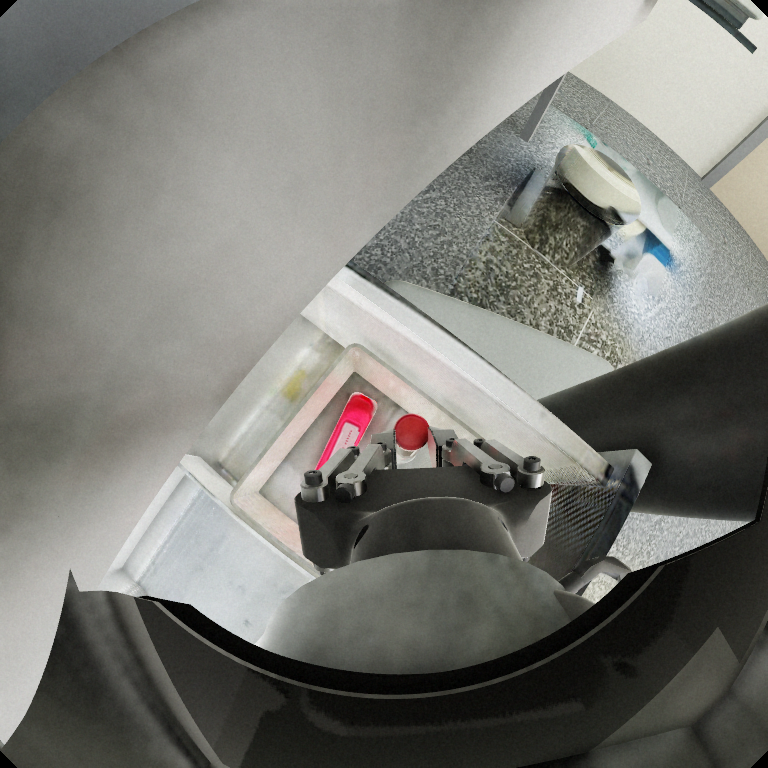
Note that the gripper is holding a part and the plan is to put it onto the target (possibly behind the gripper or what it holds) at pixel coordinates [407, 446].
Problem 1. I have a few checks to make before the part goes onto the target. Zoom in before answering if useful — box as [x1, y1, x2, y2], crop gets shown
[350, 380, 450, 480]
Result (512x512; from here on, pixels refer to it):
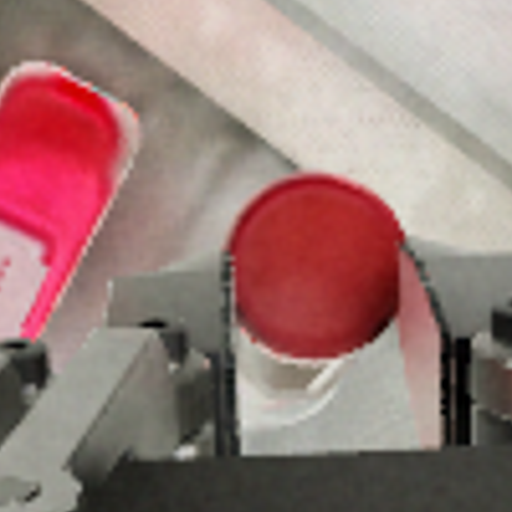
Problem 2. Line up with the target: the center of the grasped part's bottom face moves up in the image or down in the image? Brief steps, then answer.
Leading end at (312, 274), target at (294, 338)
Gap along the axis ≈ 14.1 mm
Pushed straight on, it lands at (295, 282)
Its miss has a component of 55.9 px up in the image
Scale that way ≈ 7.52 px/mm
Offset = 55.9 / 7.52 = 7.4 mm
Answer: down
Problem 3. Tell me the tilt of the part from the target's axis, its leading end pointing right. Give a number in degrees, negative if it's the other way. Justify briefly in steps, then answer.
Leading end at (312, 274)
10 mm back along its center line: (314, 267)
If it were straight, that would be at (325, 268)
The difference has a component of 10.9 px left
At about 8.22 px/mm, that's 10.9 / 8.22 = 1.3 mm
Its back end leans asin(1.3 / 10) = 7° that way, so its leading end points right
Answer: +7
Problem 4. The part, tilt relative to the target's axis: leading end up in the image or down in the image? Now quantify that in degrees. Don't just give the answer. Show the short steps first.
Leading end at (312, 274)
10 mm back along its center line: (314, 267)
If it were straight, that would be at (325, 268)
The difference has a component of 1.4 px up in the image
At about 8.3 px/mm, that's 1.4 / 8.3 = 0.2 mm
Its back end leans asin(0.2 / 10) = 1° that way, so its leading end points down in the image
Answer: 1° down
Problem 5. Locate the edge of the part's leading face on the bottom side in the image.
(312, 366)
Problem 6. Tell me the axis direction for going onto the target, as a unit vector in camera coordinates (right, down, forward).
[-0.09, 0.21, 0.97]
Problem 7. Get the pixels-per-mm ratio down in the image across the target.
7.5
